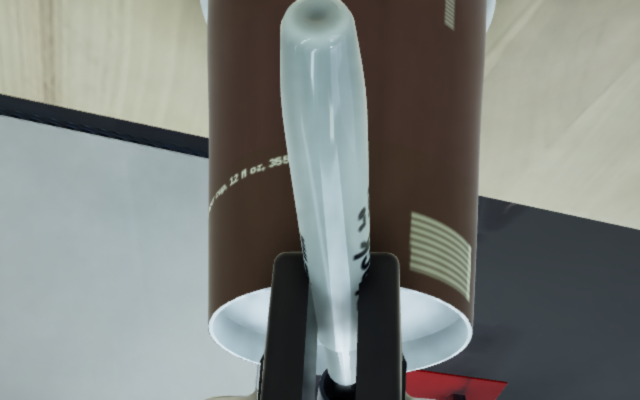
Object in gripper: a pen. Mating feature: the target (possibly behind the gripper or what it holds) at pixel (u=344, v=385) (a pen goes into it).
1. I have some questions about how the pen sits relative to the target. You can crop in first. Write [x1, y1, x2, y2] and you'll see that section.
[270, 270, 400, 400]
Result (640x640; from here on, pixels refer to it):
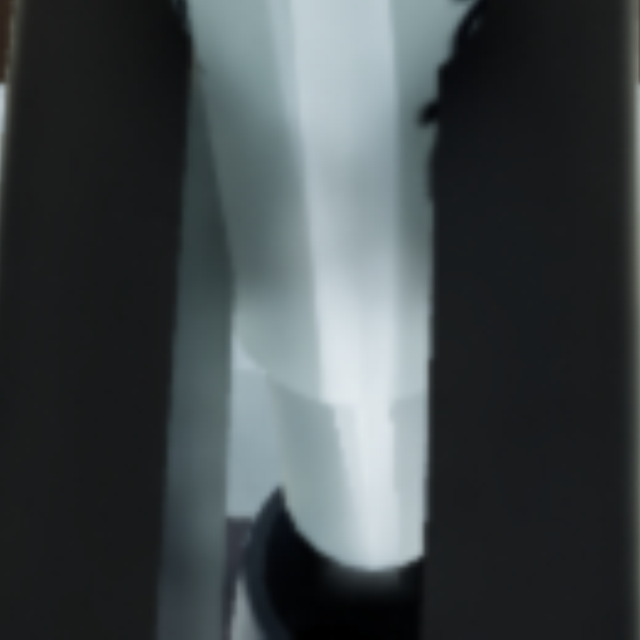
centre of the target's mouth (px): [365, 567]
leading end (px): [374, 478]
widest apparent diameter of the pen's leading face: 185 px
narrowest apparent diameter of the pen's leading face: 178 px
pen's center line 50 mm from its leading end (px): [337, 30]
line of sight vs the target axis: 18°
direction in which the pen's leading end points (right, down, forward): [0.06, 0.52, 0.85]
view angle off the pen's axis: 19°
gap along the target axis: 8.9 mm
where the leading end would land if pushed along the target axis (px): [362, 535]

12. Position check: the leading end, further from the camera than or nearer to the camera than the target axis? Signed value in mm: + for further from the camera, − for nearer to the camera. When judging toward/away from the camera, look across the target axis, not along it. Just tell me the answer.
1.6

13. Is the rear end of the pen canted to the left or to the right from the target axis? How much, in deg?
left, 5°

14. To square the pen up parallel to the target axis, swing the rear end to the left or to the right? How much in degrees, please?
right, 5°

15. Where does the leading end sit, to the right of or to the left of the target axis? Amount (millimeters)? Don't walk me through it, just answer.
left, 0.5 mm
